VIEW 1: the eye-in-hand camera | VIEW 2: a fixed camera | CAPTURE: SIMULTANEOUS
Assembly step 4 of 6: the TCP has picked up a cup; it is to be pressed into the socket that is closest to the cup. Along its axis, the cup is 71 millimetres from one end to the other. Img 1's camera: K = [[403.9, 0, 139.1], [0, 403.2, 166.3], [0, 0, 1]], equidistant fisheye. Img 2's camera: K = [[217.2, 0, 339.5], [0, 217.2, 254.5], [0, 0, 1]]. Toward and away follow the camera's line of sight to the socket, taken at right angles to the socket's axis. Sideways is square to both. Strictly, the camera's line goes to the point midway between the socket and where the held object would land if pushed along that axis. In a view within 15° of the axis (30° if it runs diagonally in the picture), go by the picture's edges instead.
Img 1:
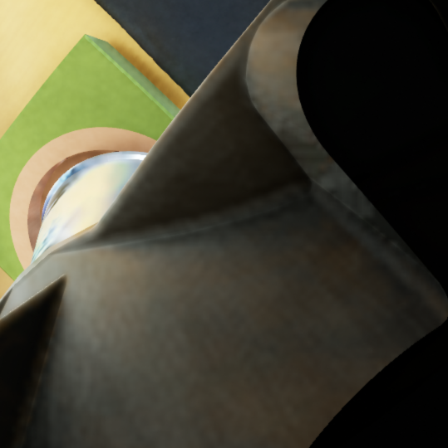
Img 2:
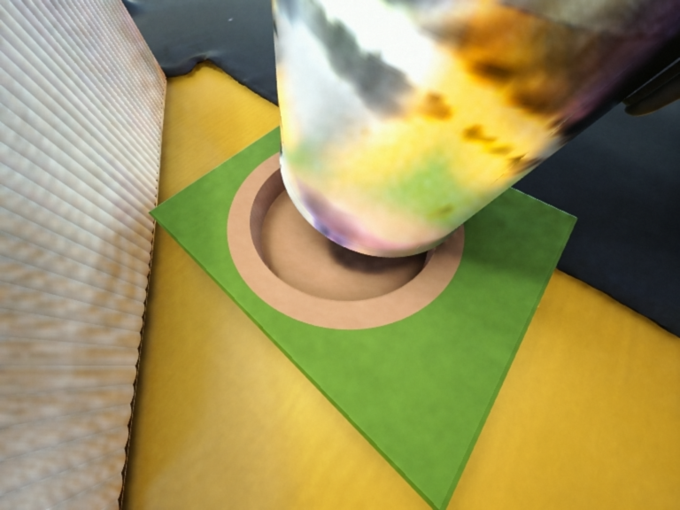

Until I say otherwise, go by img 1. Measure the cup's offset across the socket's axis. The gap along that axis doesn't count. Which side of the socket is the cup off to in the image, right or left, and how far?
Right, 7.6 mm
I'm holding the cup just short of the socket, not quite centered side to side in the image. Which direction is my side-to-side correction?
Leftward.
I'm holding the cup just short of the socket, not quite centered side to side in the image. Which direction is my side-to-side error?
Rightward.
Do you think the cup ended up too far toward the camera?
Yes
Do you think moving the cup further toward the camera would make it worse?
Yes
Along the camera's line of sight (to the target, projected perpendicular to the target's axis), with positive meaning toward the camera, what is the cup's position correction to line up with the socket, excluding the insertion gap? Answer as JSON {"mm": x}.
{"mm": -13.0}
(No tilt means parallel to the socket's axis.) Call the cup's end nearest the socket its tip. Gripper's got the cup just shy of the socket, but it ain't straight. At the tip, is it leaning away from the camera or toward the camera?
Toward
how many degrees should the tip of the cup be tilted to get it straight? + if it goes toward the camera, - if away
-9°
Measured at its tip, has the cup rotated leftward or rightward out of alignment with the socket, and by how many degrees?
Leftward, 13°
